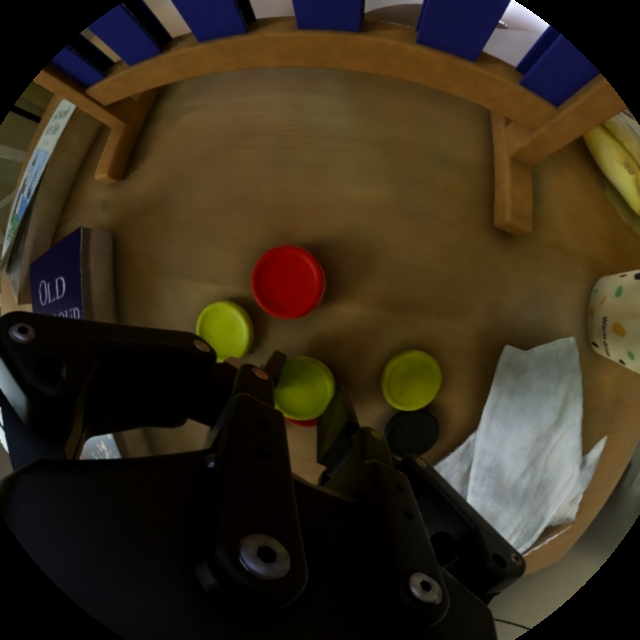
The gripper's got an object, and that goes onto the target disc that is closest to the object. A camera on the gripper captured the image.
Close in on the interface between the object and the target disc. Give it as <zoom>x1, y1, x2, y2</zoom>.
<zoom>220, 280, 390, 450</zoom>
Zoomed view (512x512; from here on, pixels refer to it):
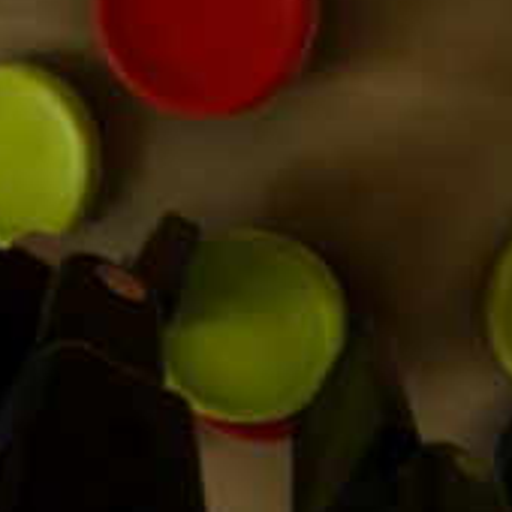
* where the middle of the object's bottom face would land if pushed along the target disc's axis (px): [249, 317]

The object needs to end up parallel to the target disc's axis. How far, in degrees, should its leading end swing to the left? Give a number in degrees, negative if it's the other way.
-6
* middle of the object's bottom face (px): [247, 322]
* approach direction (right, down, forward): [0.07, -0.11, 0.99]

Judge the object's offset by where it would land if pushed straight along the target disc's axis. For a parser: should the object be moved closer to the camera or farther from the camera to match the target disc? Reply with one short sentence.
It should be moved farther from the camera.

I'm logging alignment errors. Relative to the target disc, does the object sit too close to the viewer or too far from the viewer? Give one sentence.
It sits too close to the viewer.
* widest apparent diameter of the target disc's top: 189 px
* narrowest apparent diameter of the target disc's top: 167 px
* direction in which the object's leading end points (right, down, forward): [-0.04, -0.13, 0.99]
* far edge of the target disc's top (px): [232, 439]
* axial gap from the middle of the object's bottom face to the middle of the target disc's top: 2 mm
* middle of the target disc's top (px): [259, 363]
